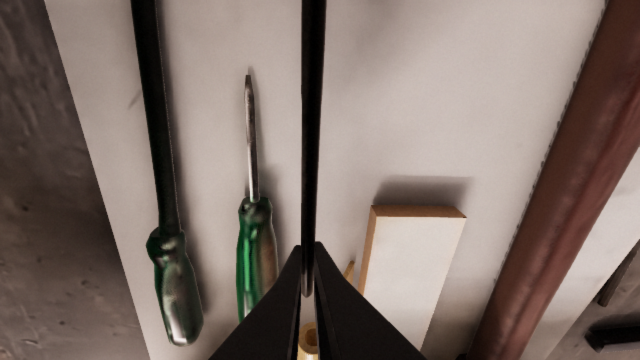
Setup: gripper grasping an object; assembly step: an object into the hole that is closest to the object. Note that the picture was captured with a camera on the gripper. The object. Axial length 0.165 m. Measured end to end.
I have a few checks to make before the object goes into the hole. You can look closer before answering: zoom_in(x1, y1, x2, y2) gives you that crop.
zoom_in(260, 220, 400, 360)
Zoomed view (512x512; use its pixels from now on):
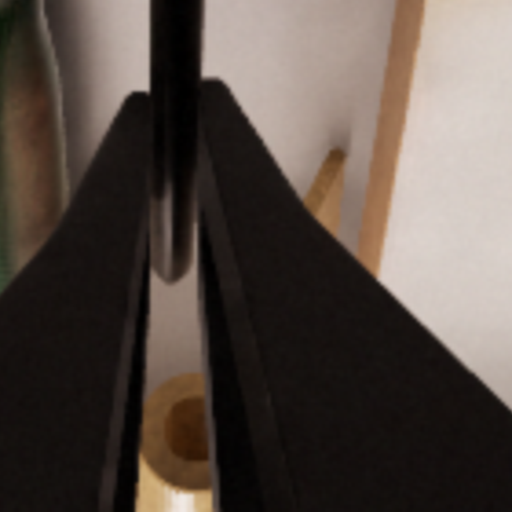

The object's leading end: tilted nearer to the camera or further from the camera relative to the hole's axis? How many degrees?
6 deg further

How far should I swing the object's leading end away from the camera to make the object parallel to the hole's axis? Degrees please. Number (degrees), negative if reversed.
-6

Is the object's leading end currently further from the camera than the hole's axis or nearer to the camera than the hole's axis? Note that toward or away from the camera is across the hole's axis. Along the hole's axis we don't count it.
further

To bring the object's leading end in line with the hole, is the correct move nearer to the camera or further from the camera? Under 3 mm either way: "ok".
nearer
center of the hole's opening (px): x=196, y=428
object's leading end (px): x=171, y=280
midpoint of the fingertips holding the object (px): x=174, y=123
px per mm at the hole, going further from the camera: 6.8
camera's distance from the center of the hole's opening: 15.3 cm
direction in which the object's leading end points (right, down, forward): [-0.04, 0.87, 0.48]
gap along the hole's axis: 21.9 mm
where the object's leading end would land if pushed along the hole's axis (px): x=169, y=383
